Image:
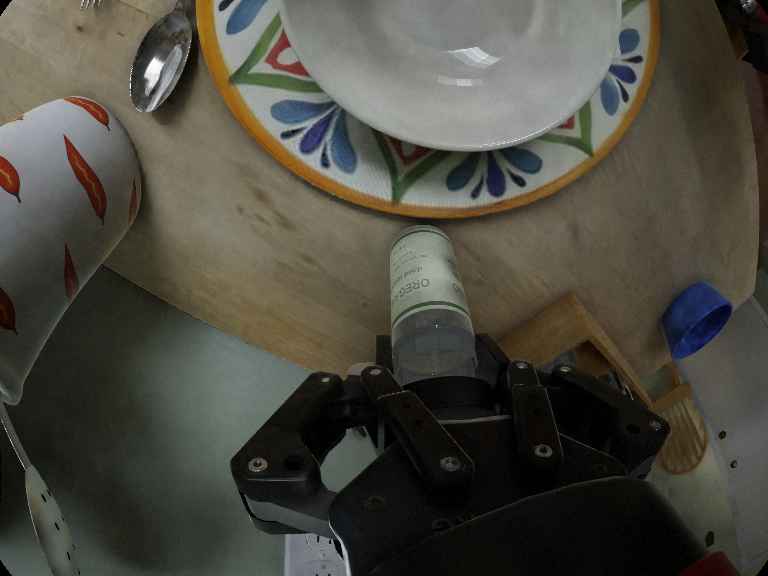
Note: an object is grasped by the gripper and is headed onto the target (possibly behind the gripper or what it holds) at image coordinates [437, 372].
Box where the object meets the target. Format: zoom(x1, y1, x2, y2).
zoom(350, 290, 520, 460)
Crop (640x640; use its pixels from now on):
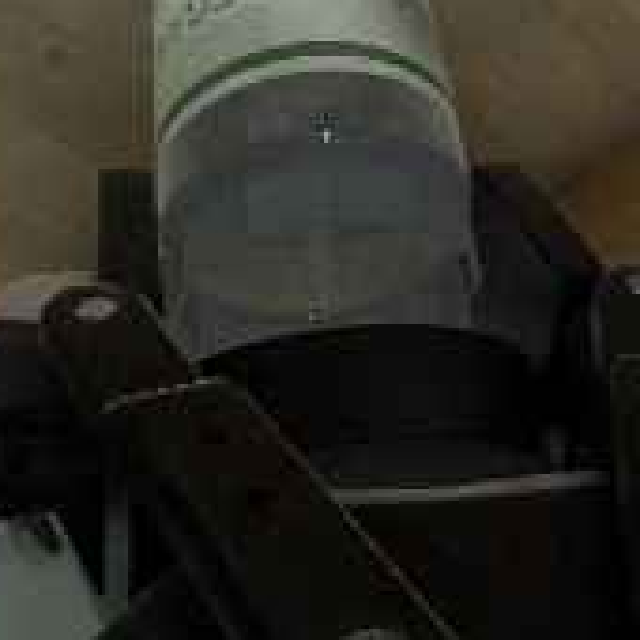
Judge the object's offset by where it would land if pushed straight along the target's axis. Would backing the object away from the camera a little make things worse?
No
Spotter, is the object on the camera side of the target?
Yes
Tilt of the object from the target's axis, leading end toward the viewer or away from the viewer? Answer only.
toward
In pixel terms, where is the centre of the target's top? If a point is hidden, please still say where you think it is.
(328, 310)
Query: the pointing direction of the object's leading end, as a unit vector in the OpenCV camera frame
[-0.02, -0.75, 0.66]
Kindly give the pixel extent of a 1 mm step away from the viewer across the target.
3.7
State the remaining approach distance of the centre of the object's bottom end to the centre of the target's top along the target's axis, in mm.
18.4 mm
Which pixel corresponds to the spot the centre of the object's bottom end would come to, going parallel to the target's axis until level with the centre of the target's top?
(324, 288)
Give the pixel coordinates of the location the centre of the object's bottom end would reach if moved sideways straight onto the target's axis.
(344, 428)
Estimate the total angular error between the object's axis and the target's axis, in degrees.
5
